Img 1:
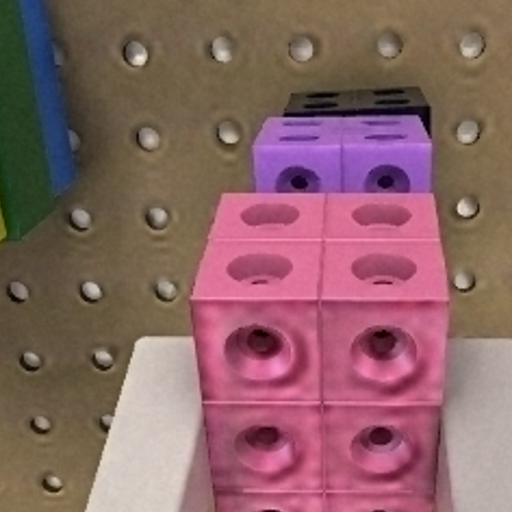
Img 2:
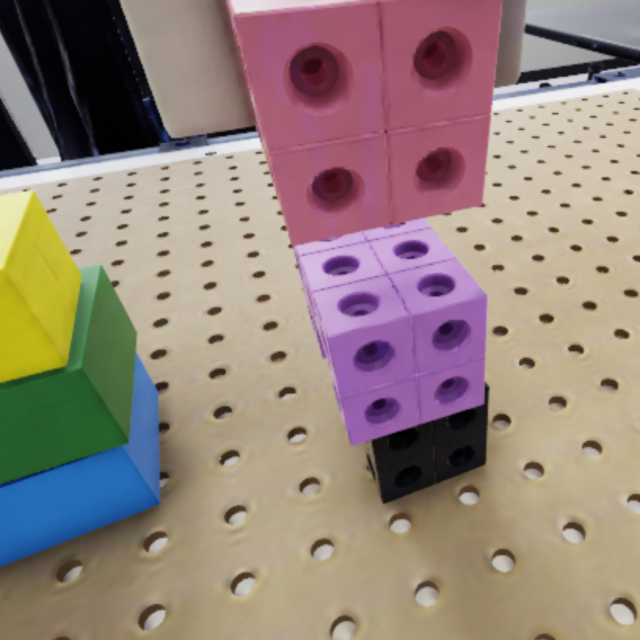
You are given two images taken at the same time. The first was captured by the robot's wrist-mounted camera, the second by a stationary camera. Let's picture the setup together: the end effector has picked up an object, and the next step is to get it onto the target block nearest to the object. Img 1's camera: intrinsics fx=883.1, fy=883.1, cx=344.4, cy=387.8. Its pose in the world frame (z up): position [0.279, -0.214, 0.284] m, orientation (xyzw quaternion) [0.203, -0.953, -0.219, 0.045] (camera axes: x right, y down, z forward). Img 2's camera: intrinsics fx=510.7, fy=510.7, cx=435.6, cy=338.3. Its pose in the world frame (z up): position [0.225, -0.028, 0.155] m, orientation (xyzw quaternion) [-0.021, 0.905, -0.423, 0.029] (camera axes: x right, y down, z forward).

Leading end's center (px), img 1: (329, 326)
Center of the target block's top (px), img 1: (343, 270)
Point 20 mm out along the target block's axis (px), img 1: (342, 298)
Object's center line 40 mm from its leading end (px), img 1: (322, 448)
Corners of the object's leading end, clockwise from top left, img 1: (221, 192), (433, 192), (419, 437), (244, 436)
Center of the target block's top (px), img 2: (376, 257)
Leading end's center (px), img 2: (354, 152)
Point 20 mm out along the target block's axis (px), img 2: (368, 189)
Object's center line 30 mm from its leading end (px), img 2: (337, 9)
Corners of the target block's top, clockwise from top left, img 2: (286, 226), (411, 201), (490, 295), (325, 338)
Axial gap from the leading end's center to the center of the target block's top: 31 mm
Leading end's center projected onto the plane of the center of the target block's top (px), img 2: (369, 263)
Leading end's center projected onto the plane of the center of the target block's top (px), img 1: (332, 279)
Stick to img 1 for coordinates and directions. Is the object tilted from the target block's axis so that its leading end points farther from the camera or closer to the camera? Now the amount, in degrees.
Closer, 10 degrees
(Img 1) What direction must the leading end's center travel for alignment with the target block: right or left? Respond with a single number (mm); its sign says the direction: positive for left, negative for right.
-3
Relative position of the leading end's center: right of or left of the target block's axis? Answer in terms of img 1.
Left
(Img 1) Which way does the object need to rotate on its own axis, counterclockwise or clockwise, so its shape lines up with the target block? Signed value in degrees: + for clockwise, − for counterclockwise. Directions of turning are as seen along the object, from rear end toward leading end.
-1
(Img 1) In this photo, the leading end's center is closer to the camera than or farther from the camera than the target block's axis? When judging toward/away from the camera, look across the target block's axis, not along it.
Farther
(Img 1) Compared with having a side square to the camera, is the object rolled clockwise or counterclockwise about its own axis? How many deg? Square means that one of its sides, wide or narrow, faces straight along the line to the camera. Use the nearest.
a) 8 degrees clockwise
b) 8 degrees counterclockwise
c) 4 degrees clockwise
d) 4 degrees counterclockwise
d
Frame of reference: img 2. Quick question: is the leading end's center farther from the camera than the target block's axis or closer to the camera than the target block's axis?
Closer
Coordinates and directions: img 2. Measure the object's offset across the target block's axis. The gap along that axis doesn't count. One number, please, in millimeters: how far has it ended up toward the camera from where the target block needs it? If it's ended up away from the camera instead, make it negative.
+3 mm
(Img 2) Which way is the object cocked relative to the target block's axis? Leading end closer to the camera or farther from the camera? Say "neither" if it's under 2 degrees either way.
Farther
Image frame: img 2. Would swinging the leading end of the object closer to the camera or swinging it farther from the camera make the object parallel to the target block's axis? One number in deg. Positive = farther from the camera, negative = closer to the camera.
-10
